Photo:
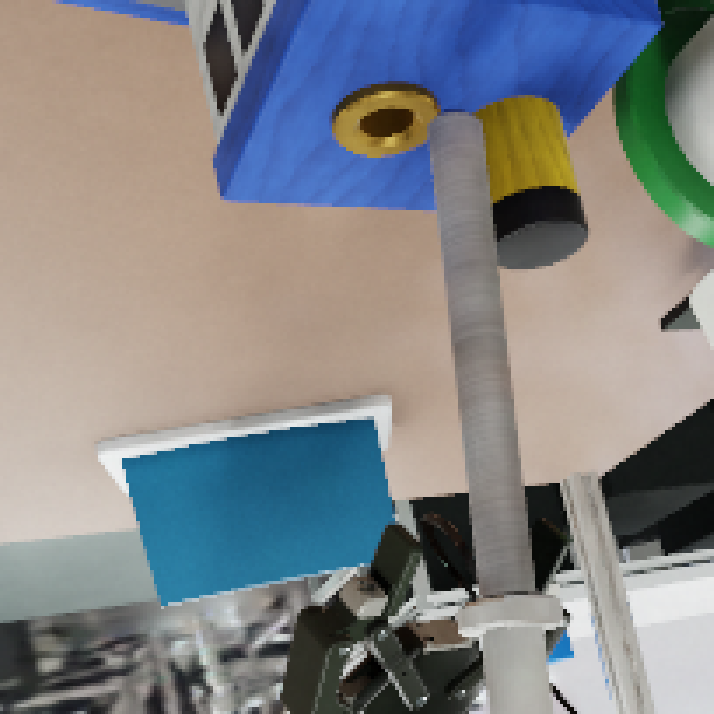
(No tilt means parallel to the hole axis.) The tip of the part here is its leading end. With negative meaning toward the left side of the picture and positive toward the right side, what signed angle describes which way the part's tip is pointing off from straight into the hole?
+7°
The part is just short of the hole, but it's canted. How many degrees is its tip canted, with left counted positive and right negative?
-7°
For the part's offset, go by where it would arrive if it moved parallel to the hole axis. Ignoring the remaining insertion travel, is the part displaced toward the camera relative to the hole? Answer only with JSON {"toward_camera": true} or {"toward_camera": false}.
{"toward_camera": true}
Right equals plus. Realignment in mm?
-9.9 mm
